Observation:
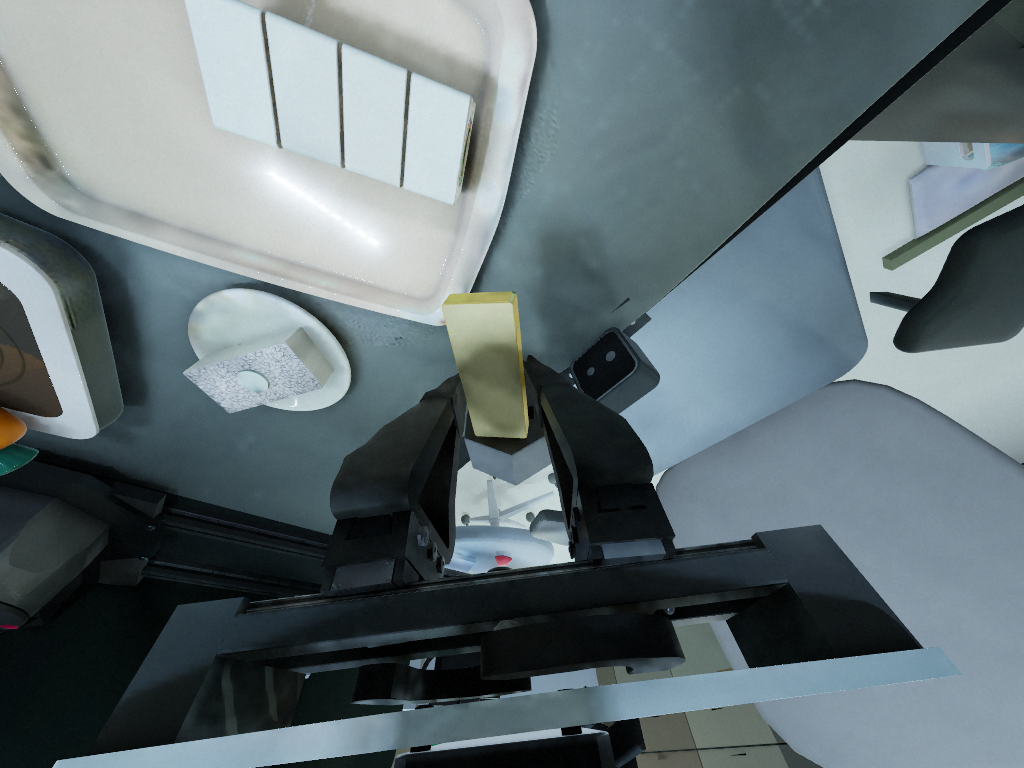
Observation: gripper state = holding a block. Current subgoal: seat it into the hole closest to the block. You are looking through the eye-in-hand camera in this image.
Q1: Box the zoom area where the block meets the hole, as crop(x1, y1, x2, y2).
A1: crop(340, 240, 630, 530)
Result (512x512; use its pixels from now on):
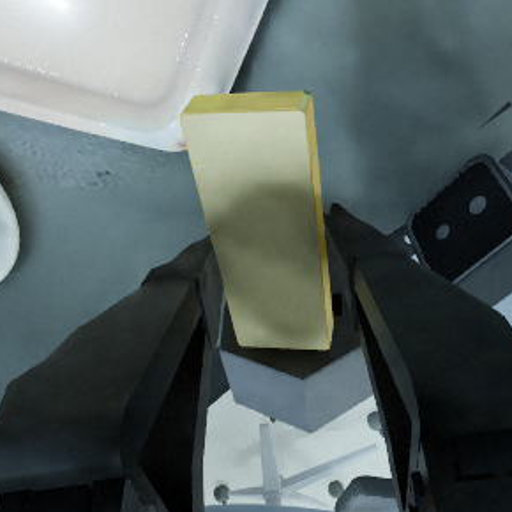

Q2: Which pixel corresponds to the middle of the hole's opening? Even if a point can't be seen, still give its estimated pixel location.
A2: [299, 308]

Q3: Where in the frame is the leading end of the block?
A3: [286, 336]

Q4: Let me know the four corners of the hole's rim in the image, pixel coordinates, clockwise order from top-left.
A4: [255, 301], [341, 292], [344, 315], [254, 324]

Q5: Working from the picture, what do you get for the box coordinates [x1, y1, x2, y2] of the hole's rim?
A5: [254, 292, 344, 324]

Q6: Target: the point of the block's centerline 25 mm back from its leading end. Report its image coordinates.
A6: [276, 277]

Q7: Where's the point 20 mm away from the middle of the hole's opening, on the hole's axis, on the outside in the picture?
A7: [292, 263]

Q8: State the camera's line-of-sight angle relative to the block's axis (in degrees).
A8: 43

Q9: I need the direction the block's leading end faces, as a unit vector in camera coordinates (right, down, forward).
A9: [0.10, 0.77, 0.63]

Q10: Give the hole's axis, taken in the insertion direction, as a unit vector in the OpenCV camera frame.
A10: [0.10, 0.77, 0.63]

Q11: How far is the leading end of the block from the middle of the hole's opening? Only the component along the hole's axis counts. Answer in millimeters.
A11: 2.5 mm

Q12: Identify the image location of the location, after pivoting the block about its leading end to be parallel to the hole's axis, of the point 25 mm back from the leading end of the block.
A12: [276, 277]

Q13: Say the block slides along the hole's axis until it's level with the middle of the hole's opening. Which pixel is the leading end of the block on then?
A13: [287, 341]

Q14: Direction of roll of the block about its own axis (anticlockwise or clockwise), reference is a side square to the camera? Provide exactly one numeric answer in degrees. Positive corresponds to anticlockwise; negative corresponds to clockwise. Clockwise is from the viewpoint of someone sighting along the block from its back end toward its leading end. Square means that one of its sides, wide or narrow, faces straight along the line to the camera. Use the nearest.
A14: -17

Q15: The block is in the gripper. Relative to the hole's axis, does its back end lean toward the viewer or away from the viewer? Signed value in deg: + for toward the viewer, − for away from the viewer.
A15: -1

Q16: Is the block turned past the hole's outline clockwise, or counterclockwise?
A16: clockwise

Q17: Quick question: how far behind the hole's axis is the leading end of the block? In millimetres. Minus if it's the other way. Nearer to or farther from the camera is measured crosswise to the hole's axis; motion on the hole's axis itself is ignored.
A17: -13.8

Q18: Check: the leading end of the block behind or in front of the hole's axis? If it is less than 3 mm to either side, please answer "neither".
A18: In front

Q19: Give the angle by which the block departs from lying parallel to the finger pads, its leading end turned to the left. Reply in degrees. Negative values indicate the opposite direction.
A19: 0
